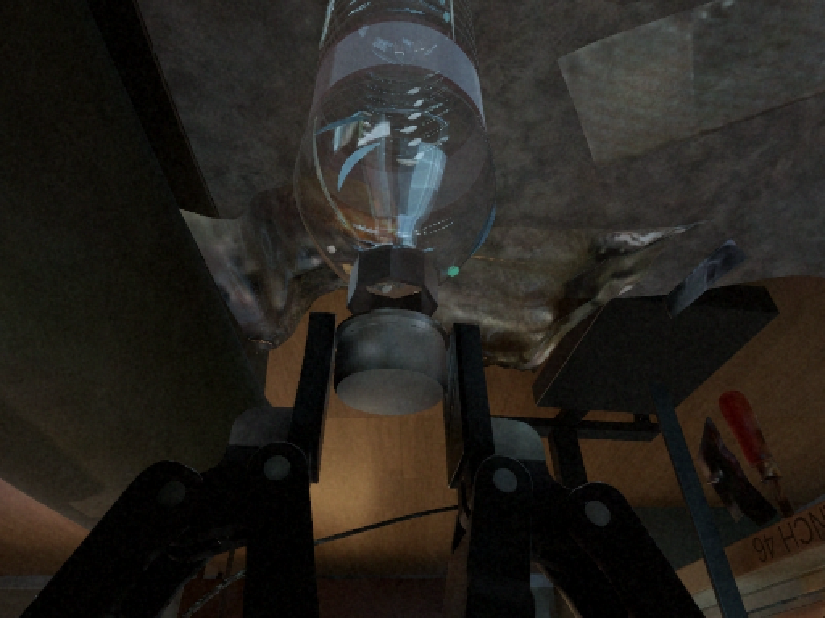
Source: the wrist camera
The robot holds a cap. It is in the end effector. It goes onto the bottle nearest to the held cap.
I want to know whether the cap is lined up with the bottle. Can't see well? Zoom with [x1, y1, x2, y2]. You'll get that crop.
[290, 250, 500, 460]
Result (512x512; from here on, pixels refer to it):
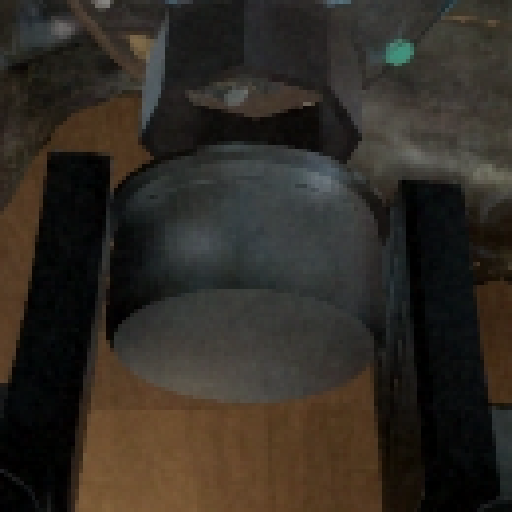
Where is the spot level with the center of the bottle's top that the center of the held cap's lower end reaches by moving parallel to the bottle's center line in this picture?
[250, 163]
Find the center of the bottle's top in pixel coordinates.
[250, 139]
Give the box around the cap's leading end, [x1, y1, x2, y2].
[107, 140, 390, 286]
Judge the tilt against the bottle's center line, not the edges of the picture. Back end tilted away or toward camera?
away
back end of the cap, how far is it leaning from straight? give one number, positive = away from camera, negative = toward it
+4°
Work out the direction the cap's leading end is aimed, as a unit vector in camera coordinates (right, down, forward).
[0.01, -0.83, 0.56]
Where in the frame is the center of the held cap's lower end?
[248, 219]
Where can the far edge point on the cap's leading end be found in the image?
[247, 285]
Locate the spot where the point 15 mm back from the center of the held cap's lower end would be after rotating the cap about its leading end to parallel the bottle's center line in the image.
[245, 340]
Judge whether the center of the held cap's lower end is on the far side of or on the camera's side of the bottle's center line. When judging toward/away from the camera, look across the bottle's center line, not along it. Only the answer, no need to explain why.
far side
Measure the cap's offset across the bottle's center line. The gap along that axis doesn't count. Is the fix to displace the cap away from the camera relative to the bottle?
No
